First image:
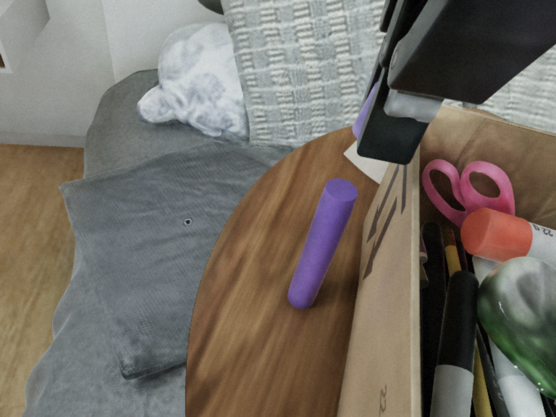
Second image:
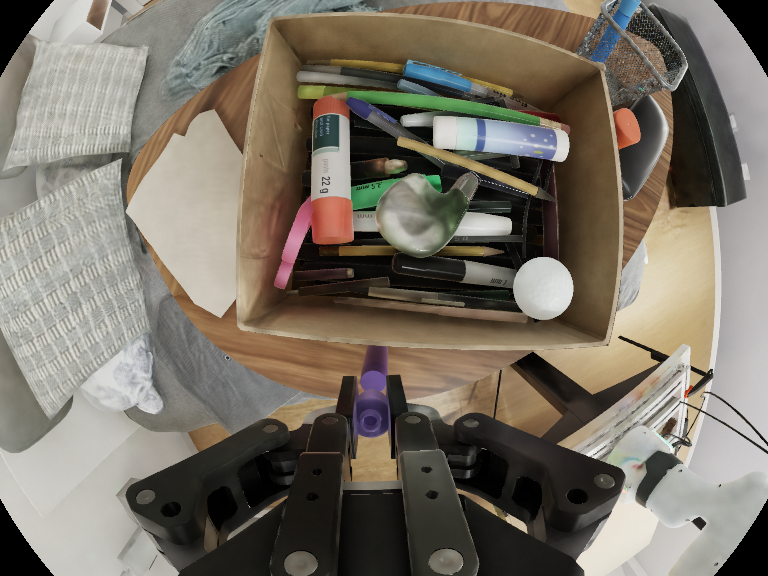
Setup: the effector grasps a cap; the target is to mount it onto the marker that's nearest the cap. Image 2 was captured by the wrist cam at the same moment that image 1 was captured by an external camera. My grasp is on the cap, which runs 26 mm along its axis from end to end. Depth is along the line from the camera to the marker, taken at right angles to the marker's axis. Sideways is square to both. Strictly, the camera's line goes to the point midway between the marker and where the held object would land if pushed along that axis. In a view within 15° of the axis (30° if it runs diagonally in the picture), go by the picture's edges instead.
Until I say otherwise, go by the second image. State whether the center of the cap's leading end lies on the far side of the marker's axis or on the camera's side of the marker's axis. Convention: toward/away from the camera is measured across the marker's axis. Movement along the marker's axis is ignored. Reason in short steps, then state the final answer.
The second image: leading end at [372, 404], marker at [373, 382]
The first image: leading end at [368, 136], marker at [341, 189]
Let g be the gap along the axis, d the offset away from the second image's camera, and s the offset to the right in the second image
s ≈ -0.1 mm
In the second image it looks 10.9 mm out along the axis: 0.41 g + 0.91 d = 10.9
In the first image it looks 24.5 mm out along the axis: 0.76 g - 0.08 d - 0.64 s = 24.5
Solving: g = 31.9 mm, d = -2.4 mm
Answer: Camera's side
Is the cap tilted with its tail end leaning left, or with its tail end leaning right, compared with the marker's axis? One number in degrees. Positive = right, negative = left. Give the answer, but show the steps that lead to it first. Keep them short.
Leading end at [372, 404]
20 mm back along its center line: [371, 417]
If it were straight, that would be at [370, 425]
The difference has a component of 0.1 px right
At about 2.36 px/mm, that's 0.1 / 2.36 = 0.0 mm
Its tail end leans asin(0.0 / 20) = 0° that way
Answer: 0
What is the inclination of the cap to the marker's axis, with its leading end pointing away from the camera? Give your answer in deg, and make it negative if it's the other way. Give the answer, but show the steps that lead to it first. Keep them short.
If it were straight, the cap would be seen about 28° from end-on
It's seen about 17° from end-on
Its tail end leans 28 - 17 = 11° towards the camera, so its leading end points away from the camera
Answer: 11
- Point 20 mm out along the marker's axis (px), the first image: [354, 156]
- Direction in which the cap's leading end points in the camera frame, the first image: [-0.36, 0.61, 0.70]
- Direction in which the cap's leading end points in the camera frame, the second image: [-0.02, 0.09, 1.00]
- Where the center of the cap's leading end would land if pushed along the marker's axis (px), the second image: [373, 378]
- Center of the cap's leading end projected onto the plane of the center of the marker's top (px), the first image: [346, 190]
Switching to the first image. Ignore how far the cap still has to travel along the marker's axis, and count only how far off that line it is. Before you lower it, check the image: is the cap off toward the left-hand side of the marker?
No
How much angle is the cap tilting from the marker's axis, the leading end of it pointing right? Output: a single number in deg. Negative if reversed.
-11
